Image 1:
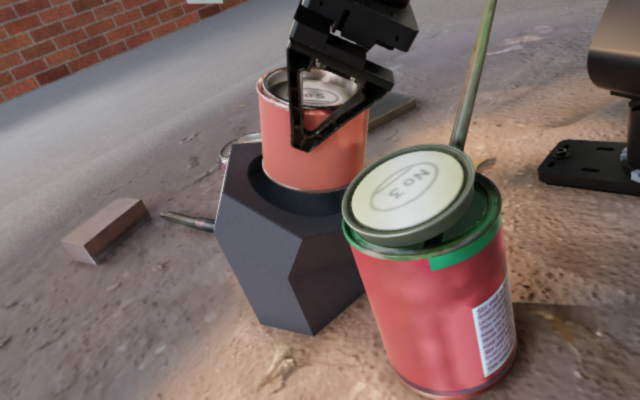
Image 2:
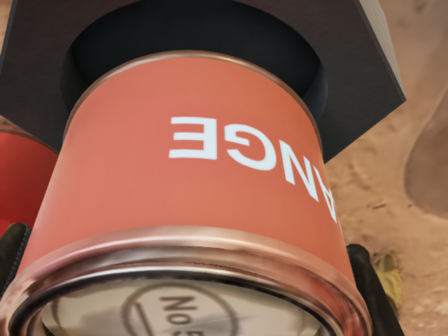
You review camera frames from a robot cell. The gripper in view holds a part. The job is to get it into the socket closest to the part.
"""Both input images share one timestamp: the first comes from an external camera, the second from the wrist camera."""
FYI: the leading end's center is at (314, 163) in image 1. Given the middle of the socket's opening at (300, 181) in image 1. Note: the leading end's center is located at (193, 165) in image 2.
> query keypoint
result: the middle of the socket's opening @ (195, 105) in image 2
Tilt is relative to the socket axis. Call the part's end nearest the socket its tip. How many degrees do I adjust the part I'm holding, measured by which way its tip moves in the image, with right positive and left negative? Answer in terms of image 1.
-15.2°

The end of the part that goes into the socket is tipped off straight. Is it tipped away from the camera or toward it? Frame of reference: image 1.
away

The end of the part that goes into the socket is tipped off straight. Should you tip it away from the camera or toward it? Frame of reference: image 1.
toward

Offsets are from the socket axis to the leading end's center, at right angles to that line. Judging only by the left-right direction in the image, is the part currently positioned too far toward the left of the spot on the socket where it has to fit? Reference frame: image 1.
No

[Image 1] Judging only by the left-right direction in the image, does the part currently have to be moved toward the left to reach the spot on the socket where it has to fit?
Yes

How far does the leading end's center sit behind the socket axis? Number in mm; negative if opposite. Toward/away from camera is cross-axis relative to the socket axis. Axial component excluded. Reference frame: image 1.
1.0

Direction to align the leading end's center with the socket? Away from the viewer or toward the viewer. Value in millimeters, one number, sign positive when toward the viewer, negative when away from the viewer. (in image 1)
1.0
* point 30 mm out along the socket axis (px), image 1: (310, 151)
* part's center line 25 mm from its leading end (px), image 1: (314, 135)
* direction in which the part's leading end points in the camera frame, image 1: [-0.03, 0.80, 0.60]
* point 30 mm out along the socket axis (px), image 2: (191, 184)
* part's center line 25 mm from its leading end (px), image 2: (190, 225)
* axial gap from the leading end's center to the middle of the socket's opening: 19.7 mm
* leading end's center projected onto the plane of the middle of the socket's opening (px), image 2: (196, 116)
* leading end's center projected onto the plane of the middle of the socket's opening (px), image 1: (307, 183)

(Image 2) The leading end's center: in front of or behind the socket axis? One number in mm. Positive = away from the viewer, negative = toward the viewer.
5.6

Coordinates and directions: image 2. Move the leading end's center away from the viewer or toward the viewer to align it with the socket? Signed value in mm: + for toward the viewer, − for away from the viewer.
5.6
